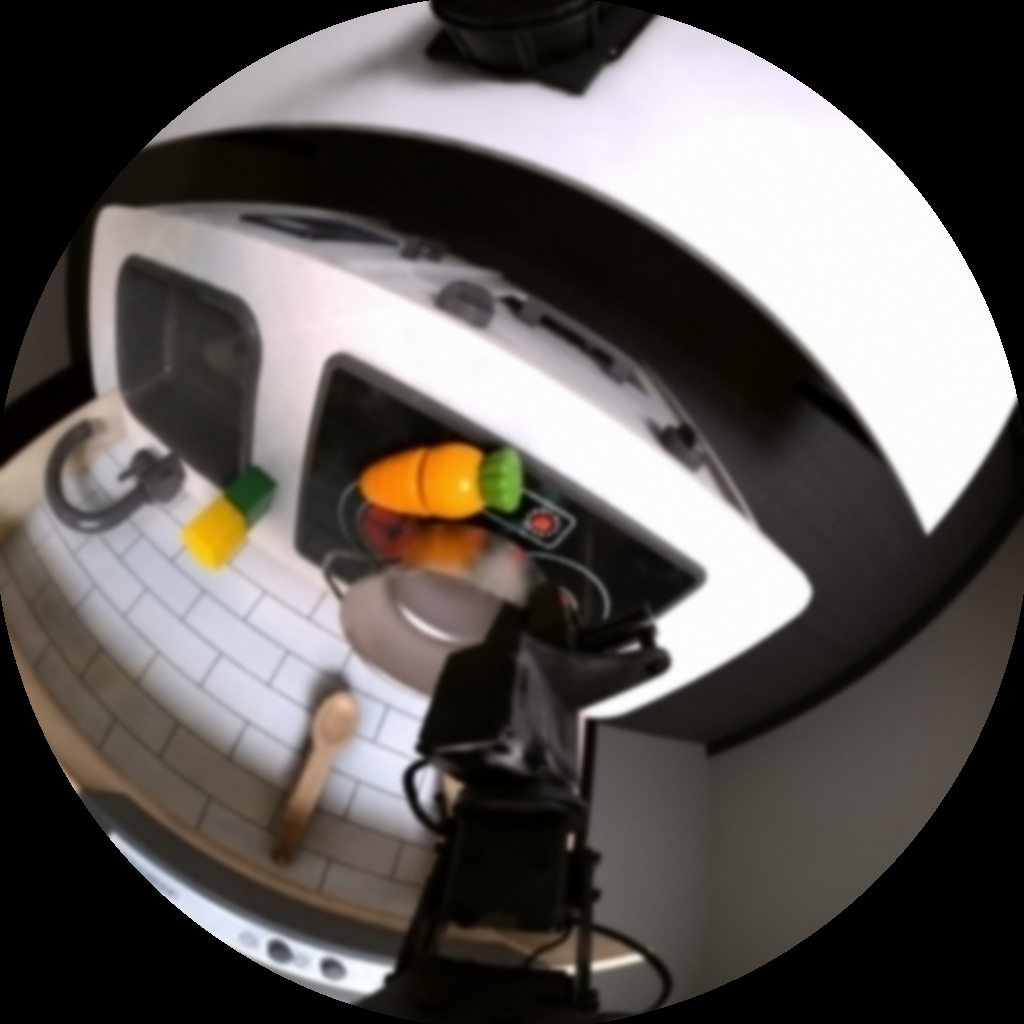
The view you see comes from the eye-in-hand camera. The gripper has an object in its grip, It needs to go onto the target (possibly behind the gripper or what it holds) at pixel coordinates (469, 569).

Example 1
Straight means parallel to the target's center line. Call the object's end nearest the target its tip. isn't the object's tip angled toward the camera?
no
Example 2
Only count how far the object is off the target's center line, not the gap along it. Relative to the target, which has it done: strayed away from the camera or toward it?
toward
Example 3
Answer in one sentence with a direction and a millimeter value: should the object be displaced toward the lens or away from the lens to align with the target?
It should be displaced 8.5 mm away from the lens.
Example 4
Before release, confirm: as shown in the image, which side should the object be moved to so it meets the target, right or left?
Left
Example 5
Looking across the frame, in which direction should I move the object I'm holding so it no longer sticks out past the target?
To the left.
